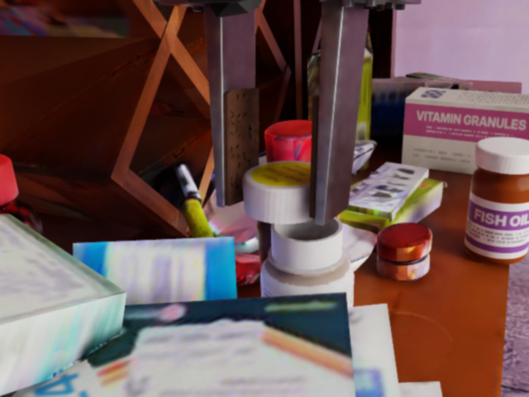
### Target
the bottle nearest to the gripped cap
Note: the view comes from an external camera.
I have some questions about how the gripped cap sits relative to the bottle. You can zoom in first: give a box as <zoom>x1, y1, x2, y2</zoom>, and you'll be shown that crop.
<zoom>160, 100, 370, 310</zoom>
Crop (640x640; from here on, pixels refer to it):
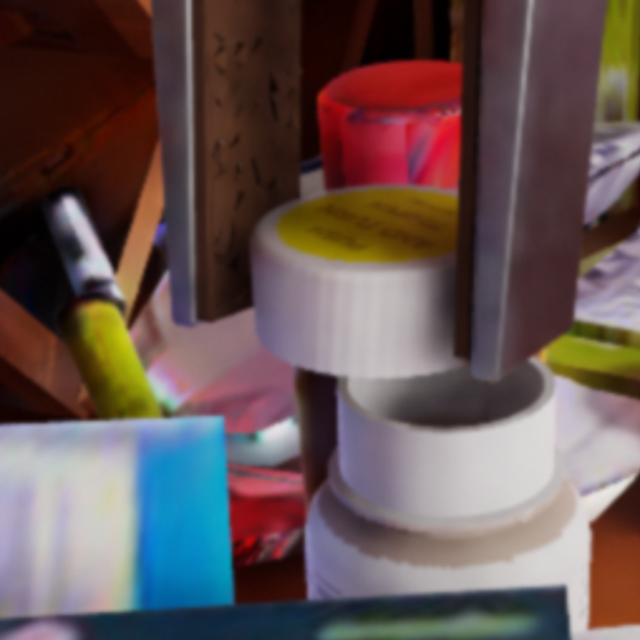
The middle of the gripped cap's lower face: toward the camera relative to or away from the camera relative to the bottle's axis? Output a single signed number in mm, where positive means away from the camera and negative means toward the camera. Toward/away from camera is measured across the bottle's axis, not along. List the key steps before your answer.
Leading end at (386, 322), bottle at (445, 381)
Gap along the axis ≈ 7.9 mm
Pushed straight on, it lands at (387, 373)
Its miss has a component of 9.6 px away from the camera
Scale that way ≈ 3.03 px/mm
Offset = 9.6 / 3.03 = 3.2 mm
Final answer: 3.2
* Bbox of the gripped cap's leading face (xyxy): [255, 274, 518, 378]
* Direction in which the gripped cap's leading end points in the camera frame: [0.04, 0.92, 0.38]
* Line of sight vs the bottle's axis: 64 deg
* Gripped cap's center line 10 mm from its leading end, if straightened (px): (385, 257)
